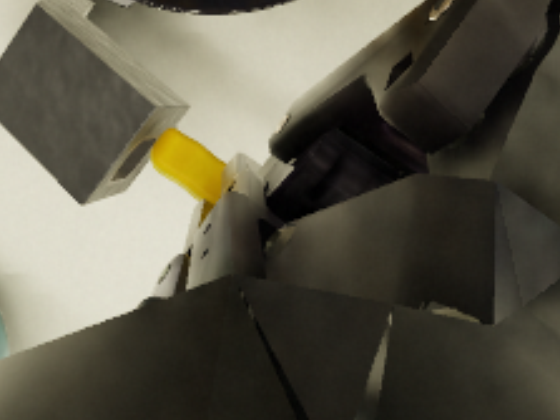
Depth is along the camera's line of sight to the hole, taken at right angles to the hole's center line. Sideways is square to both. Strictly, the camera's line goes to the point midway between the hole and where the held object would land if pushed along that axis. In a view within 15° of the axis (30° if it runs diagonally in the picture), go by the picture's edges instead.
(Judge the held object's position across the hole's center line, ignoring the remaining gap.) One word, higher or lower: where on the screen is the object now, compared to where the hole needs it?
higher

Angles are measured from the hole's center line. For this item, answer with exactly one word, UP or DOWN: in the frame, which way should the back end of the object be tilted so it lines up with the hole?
DOWN

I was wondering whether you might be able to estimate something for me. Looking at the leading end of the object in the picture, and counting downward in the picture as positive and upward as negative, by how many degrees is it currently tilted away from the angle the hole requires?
+3.2°

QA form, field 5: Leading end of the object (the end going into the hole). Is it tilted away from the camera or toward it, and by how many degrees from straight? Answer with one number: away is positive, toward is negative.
-5.5°
